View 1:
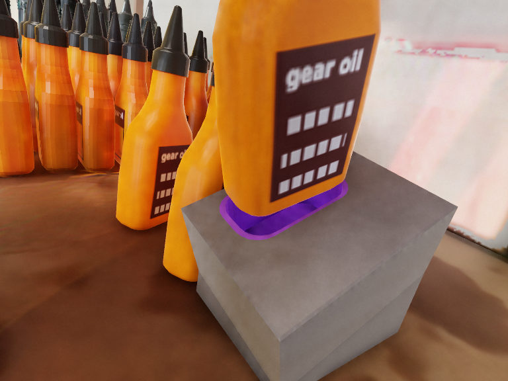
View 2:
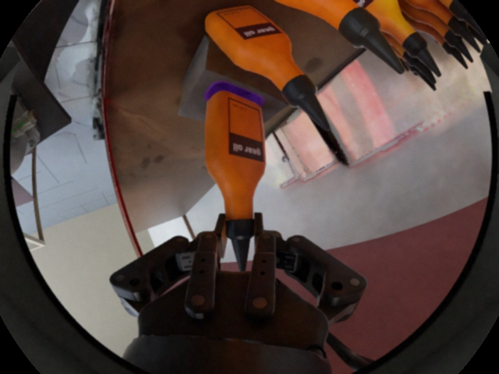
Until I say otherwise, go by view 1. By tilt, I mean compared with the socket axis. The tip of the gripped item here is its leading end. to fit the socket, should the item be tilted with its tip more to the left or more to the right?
right
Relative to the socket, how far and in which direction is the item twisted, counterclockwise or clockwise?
It's twisted 4° clockwise.
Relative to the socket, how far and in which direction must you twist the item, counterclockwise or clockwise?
Twist it 4° counterclockwise.
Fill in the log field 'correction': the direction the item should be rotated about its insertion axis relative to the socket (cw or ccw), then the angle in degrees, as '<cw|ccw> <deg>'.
ccw 4
